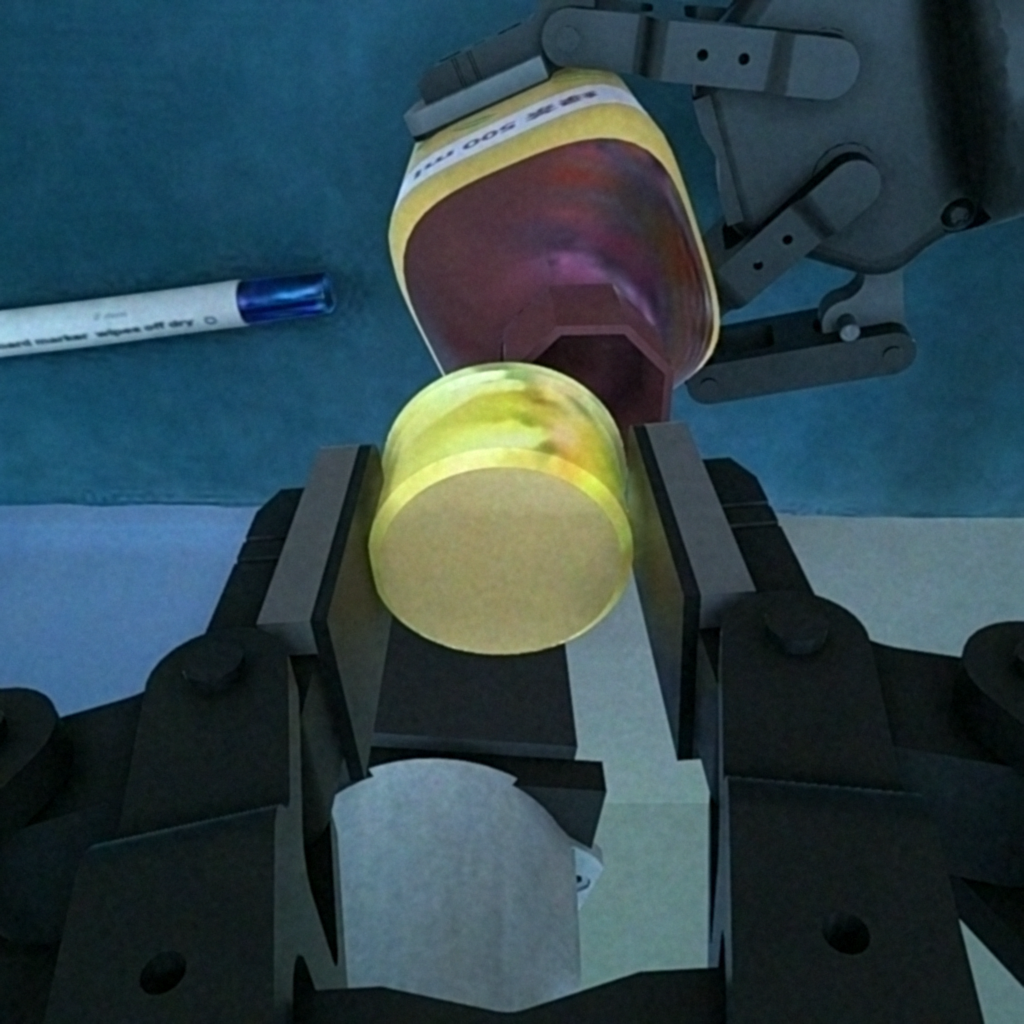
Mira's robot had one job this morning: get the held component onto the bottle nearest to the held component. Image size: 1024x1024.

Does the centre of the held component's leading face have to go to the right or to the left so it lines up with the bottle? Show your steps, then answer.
Leading end at [504, 469], bottle at [589, 404]
Gap along the axis ≈ 19.3 mm
Pushed straight on, it lands at [501, 409]
Its miss has a component of 88.1 px to the left
Scale that way ≈ 6.4 px/mm
Offset = 88.1 / 6.4 = 13.8 mm
Answer: Right
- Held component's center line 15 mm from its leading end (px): [504, 530]
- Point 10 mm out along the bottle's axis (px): [596, 434]
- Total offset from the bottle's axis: 13.8 mm
